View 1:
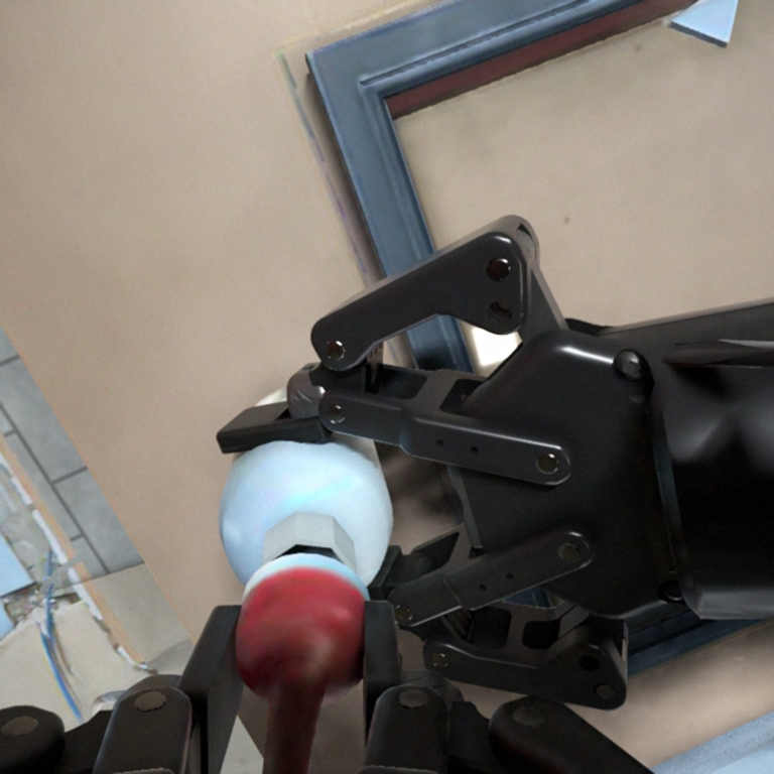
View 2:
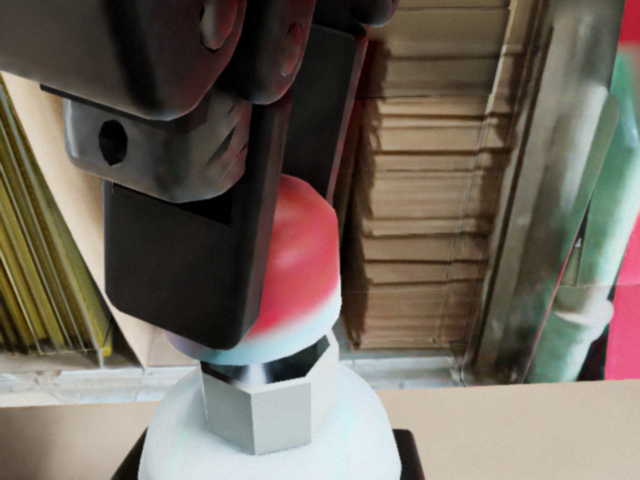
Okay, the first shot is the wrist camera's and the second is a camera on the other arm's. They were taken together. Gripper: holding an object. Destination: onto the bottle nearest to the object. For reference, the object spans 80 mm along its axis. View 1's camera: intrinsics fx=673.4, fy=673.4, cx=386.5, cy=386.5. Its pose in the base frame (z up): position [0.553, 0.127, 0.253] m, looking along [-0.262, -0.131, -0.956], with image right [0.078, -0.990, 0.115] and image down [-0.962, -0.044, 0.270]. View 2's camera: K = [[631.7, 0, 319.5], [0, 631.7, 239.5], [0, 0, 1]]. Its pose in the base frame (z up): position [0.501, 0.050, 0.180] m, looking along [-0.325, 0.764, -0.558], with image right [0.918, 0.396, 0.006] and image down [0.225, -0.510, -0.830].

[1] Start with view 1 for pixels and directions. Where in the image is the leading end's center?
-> [306, 606]
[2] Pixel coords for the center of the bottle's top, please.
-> [306, 583]
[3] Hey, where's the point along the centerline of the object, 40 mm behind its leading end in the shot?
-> [290, 745]
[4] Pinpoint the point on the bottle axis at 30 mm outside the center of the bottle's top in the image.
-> [306, 663]
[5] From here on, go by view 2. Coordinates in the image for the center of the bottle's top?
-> [265, 338]
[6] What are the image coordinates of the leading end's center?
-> [253, 307]
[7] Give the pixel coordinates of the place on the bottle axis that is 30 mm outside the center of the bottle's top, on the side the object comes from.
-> [257, 190]
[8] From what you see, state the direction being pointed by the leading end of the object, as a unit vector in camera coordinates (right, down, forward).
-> [0.04, 0.88, 0.47]
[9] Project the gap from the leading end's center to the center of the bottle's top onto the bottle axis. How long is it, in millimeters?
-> 6 mm
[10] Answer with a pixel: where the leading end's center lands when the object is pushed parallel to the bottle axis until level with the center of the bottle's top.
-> [255, 335]
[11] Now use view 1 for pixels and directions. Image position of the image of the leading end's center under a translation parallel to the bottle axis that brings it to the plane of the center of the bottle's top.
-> [306, 591]
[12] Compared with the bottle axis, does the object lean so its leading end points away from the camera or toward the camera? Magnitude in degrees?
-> Toward, 5°
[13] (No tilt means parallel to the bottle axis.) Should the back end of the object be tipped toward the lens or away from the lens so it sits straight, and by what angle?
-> Toward the lens, 5°
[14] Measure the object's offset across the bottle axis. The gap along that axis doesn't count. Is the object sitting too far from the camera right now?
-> Yes
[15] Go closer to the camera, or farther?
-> Closer.
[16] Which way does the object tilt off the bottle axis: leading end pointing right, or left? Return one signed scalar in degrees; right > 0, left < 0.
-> 4
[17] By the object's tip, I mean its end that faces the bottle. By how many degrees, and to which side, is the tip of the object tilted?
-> 4° to the right
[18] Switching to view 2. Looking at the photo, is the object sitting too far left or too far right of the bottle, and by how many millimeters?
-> Too far left, 2 mm
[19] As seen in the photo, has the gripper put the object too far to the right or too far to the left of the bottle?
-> It has put it too far to the left.
